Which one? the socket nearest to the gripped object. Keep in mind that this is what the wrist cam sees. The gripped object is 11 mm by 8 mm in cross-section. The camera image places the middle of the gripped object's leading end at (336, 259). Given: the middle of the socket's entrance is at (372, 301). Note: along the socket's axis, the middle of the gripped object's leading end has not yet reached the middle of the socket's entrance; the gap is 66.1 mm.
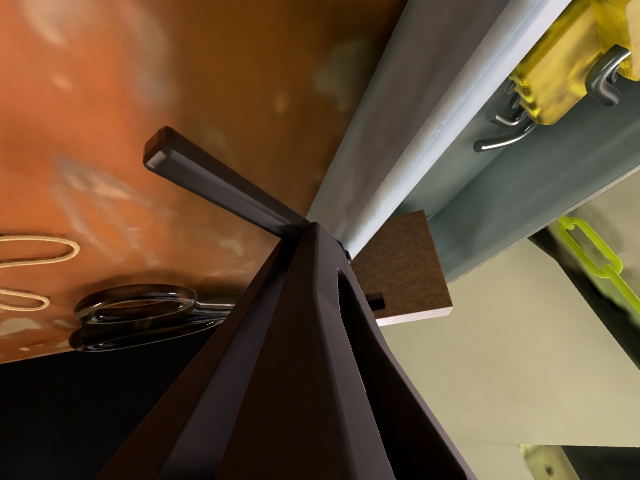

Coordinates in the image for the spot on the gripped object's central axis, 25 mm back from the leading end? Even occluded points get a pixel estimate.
(295, 236)
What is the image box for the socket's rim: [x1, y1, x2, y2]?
[359, 291, 385, 312]
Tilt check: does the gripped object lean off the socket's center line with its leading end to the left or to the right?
right
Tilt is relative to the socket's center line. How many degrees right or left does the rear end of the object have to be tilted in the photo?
11.6° right.
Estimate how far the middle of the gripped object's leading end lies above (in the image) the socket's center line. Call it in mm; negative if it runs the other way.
4.4
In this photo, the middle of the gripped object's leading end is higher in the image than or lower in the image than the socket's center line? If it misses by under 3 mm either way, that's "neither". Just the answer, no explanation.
higher
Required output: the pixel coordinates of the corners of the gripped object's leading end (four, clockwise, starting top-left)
(320, 256), (346, 242), (353, 261), (327, 276)
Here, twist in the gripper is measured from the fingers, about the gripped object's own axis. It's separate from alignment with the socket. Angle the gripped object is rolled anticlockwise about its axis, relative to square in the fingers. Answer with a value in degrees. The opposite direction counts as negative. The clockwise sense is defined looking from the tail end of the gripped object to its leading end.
7.3
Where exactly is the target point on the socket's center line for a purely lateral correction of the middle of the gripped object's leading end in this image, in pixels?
(340, 271)
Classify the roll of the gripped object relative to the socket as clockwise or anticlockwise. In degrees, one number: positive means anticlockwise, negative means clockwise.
11.9
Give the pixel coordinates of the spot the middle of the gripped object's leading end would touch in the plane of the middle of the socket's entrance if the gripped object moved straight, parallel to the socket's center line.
(369, 294)
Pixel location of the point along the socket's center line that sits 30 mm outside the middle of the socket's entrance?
(361, 291)
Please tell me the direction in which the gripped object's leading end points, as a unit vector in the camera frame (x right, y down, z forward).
[0.51, 0.31, 0.80]
